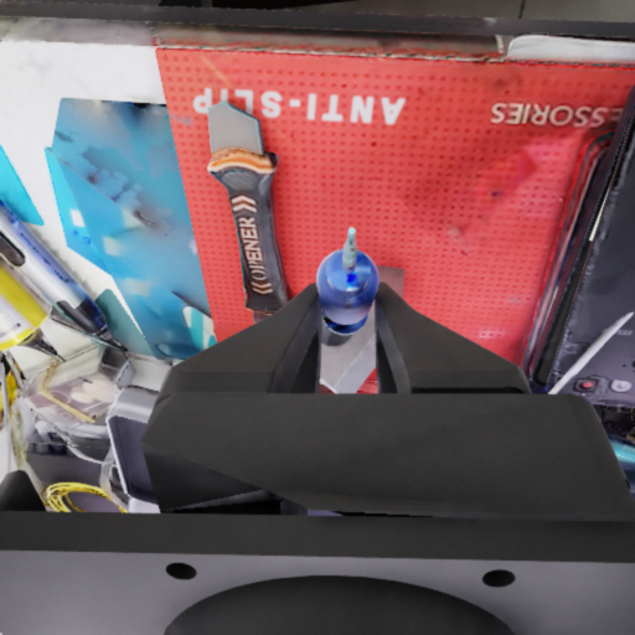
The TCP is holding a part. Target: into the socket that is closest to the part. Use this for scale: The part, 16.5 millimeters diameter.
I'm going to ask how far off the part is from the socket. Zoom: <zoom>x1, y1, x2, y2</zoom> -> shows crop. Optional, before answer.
<zoom>220, 190, 430, 400</zoom>
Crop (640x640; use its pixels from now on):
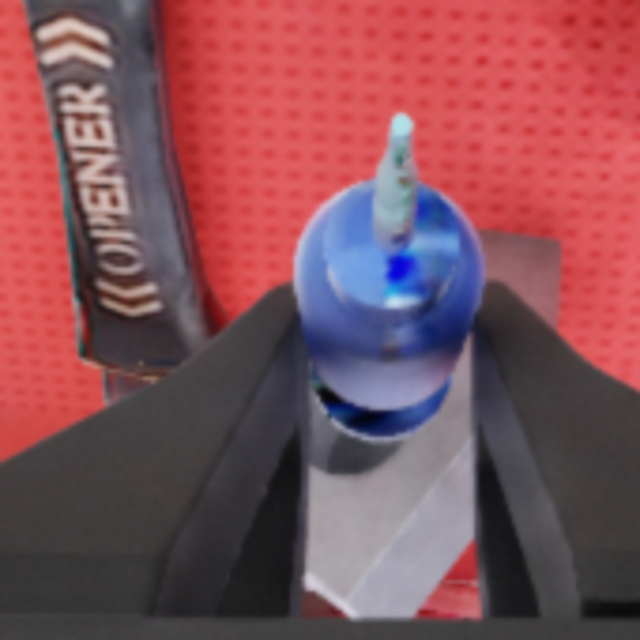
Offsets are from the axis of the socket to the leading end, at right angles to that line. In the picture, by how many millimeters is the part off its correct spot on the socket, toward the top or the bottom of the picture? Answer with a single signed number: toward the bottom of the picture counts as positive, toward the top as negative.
+2 mm
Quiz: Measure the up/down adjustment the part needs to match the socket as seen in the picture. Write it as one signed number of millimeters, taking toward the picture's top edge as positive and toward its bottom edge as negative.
+2 mm
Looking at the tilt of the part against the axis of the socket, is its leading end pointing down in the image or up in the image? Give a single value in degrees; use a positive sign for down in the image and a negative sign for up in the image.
-14.1
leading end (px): [380, 374]
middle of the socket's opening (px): [348, 413]
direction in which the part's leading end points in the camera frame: [0.04, 0.11, 0.99]
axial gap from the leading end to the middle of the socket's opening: 19 mm
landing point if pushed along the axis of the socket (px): [410, 423]
